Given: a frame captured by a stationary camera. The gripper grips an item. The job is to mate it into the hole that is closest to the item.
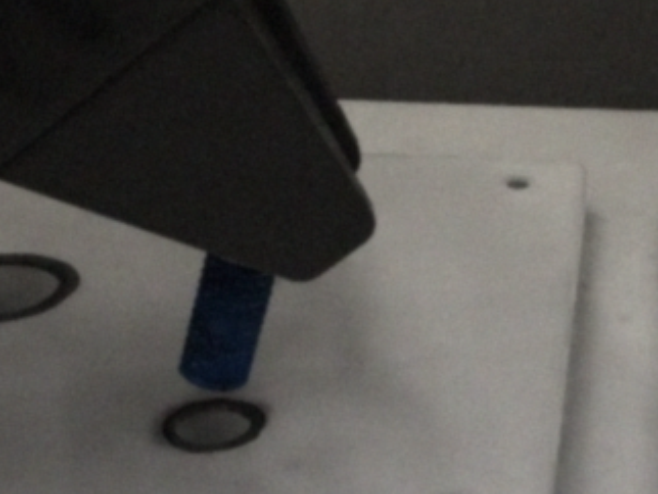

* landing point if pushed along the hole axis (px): [216, 406]
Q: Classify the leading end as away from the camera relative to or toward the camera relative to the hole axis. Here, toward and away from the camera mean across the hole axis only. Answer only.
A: away
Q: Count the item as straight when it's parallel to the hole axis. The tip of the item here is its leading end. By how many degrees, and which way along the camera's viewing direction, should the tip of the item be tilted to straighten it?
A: 4.5° toward the camera
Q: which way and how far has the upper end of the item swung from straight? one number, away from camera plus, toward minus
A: -4.5°
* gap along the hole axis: 4.4 mm
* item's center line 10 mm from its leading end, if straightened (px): [206, 295]
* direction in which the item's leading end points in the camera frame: [-0.29, 0.80, 0.52]
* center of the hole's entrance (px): [212, 424]
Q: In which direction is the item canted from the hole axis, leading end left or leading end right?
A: left
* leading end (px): [213, 373]
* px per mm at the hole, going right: 8.8
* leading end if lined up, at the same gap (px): [209, 391]
